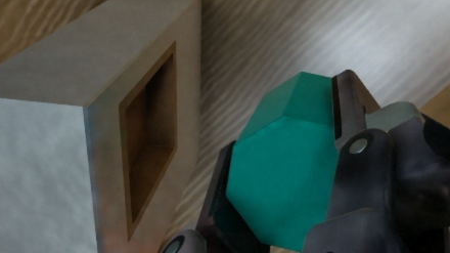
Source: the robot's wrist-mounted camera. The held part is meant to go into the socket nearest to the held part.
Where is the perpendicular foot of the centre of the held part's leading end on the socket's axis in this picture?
(251, 141)

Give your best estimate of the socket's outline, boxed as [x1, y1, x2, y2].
[124, 52, 174, 225]

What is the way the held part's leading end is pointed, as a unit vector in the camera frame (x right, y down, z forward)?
[-0.98, -0.21, 0.06]

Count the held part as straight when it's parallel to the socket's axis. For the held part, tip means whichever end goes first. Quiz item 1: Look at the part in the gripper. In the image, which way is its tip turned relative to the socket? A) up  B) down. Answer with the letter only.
A

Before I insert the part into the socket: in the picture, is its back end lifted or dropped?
Dropped

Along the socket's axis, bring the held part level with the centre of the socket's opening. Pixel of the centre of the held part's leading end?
(139, 129)

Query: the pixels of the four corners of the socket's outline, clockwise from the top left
(173, 52), (174, 147), (132, 225), (124, 109)

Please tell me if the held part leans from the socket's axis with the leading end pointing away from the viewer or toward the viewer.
Away

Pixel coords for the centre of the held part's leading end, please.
(246, 140)

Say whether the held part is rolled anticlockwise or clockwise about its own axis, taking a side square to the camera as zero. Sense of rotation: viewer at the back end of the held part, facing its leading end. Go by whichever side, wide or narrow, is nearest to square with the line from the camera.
Anticlockwise

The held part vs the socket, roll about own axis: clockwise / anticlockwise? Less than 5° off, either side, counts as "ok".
Clockwise

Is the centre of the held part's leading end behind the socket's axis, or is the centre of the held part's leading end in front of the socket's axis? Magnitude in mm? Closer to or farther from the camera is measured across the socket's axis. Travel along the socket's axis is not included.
15.3 mm in front

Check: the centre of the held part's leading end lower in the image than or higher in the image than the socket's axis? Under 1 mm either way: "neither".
neither

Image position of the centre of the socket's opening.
(154, 131)
